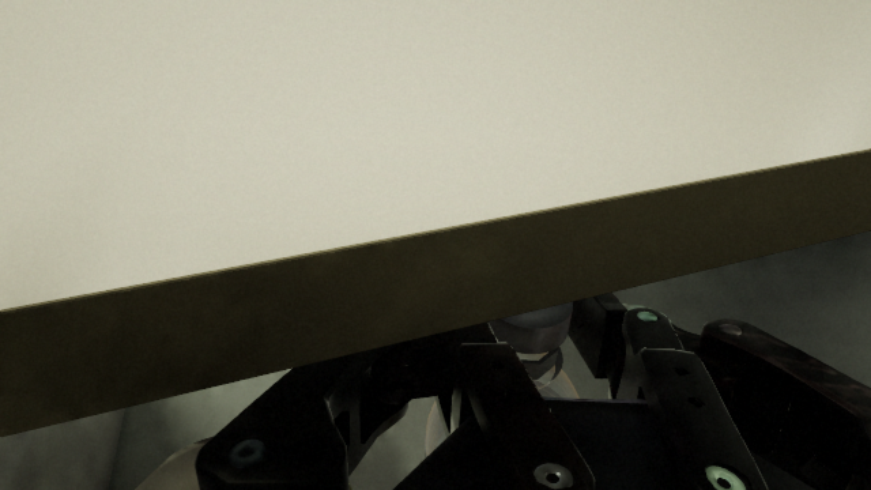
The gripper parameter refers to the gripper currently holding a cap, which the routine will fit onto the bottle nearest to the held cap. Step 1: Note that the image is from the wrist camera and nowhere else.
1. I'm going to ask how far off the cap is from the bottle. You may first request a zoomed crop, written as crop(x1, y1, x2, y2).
crop(460, 250, 610, 400)
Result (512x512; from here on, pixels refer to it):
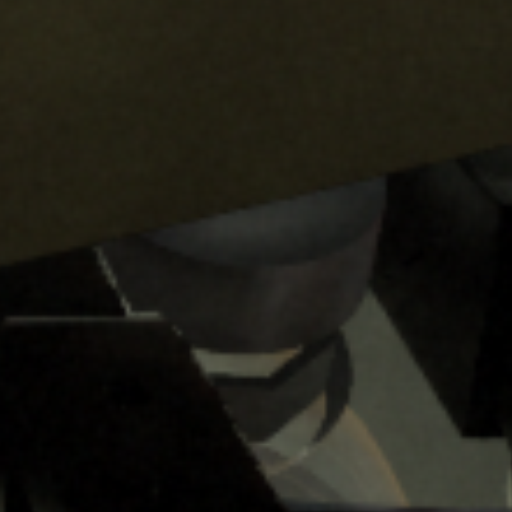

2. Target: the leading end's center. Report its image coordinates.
(222,250)

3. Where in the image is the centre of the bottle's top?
(218,297)

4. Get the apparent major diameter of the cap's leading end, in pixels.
294 px

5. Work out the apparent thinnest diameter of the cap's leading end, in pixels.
195 px

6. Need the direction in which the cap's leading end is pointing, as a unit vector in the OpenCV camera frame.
[0.00, 0.83, 0.56]

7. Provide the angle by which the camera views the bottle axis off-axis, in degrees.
42°

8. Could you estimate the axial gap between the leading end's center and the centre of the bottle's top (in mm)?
1 mm

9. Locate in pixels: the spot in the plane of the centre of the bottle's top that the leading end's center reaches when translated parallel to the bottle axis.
(221,256)

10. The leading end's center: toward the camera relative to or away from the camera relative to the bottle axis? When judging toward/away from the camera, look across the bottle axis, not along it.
away

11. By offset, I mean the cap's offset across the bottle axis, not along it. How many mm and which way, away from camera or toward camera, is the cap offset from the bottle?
5 mm away from the camera.

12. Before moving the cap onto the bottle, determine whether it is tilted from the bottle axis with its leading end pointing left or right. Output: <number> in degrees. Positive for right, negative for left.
1

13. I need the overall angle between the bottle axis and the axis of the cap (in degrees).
4°
